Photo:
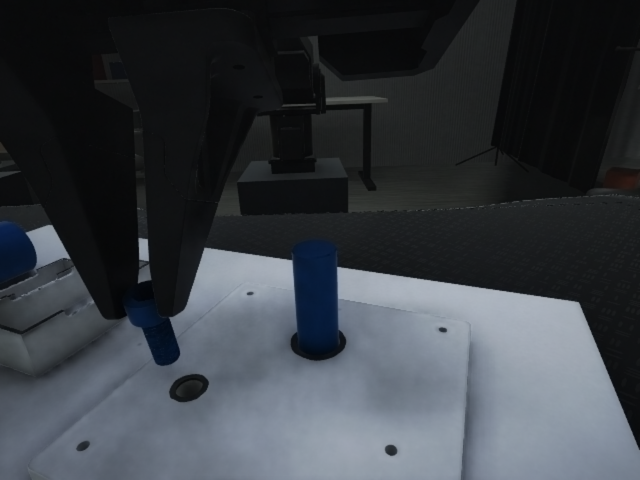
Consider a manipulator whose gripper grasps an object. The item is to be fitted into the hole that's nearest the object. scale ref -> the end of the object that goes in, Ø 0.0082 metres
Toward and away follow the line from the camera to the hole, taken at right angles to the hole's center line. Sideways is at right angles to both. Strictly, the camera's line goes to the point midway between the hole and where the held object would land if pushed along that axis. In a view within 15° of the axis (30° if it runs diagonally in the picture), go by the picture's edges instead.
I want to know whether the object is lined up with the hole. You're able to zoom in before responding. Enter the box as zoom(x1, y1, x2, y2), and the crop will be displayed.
zoom(70, 260, 240, 430)
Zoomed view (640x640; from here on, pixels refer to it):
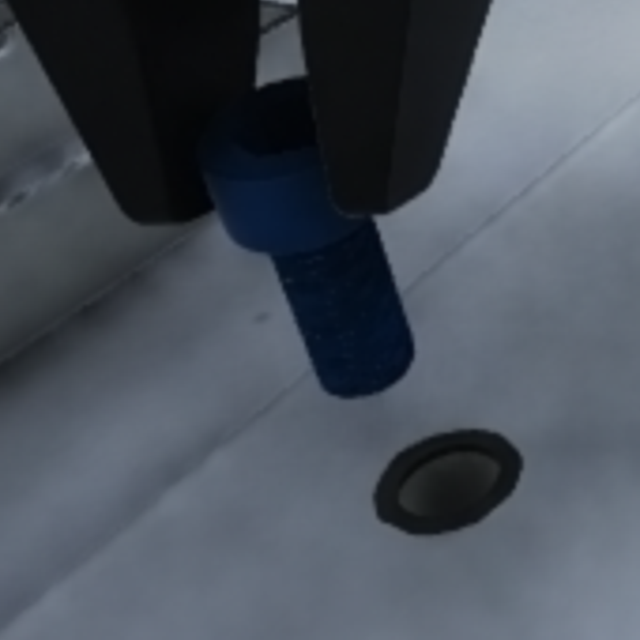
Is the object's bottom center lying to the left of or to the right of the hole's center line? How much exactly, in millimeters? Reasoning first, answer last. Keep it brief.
Bottom at (368, 364), hole at (448, 479)
Gap along the axis ≈ 10.6 mm
Pushed straight in, it lands at (390, 457)
Its miss has a component of 52.6 px to the left
Scale that way ≈ 12.08 px/mm
Offset = 52.6 / 12.08 = 4.4 mm
Final answer: 4.4 mm left
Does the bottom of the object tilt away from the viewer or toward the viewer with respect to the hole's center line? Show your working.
If it were straight, the object would be seen about 55° from end-on
It's seen about 45° from end-on
Its tail end leans 55 - 45 = 10° toward the viewer, so its bottom points away from the viewer
Final answer: away
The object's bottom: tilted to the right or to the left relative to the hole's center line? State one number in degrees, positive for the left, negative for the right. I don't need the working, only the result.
-4
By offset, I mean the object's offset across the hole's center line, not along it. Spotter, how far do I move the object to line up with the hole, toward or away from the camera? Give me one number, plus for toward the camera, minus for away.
+5.5 mm
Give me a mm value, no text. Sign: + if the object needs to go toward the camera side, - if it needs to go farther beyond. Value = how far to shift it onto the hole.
5.5
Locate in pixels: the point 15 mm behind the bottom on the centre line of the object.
(325, 243)
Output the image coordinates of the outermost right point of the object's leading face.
(416, 347)
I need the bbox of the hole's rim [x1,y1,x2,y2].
[397, 444, 499, 516]
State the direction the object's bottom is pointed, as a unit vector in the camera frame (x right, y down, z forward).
[0.02, 0.84, 0.54]
